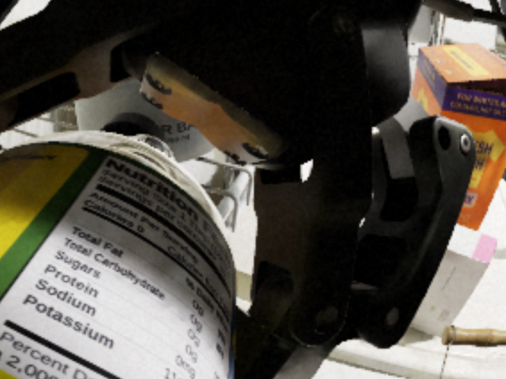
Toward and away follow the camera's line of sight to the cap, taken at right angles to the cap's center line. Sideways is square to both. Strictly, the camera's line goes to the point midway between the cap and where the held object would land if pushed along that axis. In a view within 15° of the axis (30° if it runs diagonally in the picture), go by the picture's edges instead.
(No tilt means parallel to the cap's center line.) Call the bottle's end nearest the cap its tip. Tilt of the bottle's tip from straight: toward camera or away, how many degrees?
Away, 7°
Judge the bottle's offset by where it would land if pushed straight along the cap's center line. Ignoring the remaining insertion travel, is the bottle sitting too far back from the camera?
No.
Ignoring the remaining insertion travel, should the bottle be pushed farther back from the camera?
Yes.
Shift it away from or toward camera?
Away
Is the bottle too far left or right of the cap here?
right
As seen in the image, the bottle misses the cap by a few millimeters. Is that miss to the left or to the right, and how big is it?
To the right, 8.1 mm
